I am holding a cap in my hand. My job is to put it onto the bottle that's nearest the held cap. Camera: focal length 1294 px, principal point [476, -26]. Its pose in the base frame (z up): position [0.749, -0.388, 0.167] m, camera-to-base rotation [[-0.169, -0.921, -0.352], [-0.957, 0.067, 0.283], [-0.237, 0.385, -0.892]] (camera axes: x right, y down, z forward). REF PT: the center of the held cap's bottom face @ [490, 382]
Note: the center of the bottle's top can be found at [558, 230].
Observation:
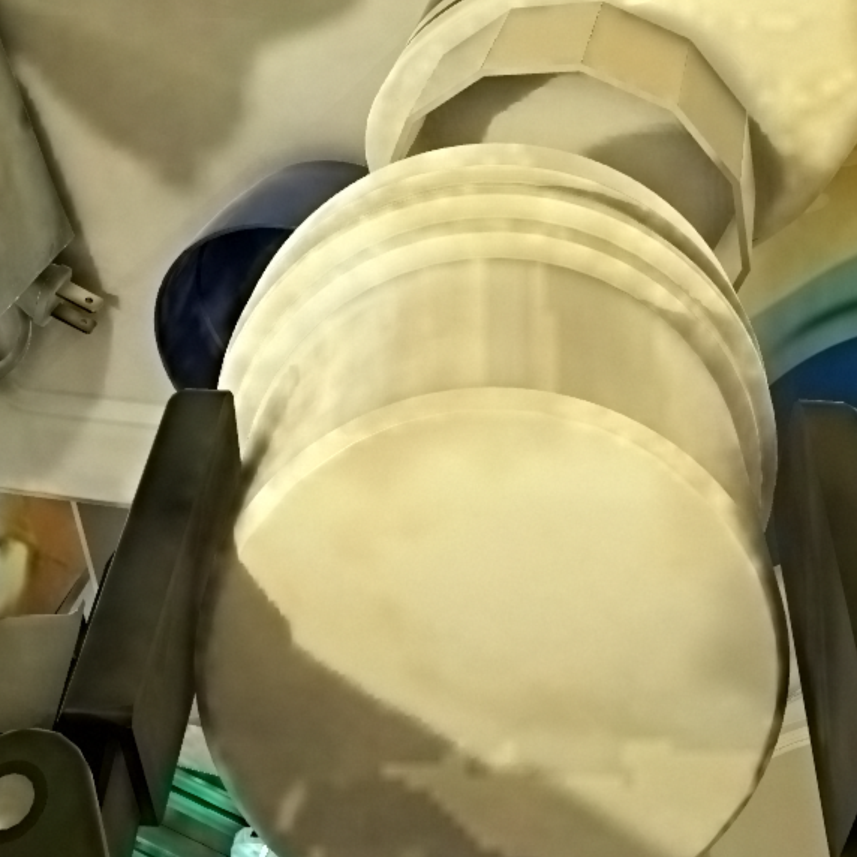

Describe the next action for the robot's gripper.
Tilt the cap's tail end 9° left and 18° farther from the camera, pivoting on its leading end. Shift the cap 2.7 mm right. Then push it straight on.
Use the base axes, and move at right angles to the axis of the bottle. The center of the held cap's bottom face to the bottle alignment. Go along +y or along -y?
-y
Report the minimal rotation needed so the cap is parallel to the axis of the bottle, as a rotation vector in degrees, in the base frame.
[-15, -13, 0]
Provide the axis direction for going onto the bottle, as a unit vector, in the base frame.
[0.00, 0.00, -1.00]
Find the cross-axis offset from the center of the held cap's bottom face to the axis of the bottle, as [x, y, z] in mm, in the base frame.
[-0.8, -2.5, 0.0]
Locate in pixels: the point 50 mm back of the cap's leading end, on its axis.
[490, 597]
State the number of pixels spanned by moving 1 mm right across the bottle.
5.9
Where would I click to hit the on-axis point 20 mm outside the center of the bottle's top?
[536, 301]
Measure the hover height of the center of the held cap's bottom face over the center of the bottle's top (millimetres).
40.4 mm
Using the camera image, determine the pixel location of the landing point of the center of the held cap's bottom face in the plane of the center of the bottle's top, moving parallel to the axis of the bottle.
[543, 226]
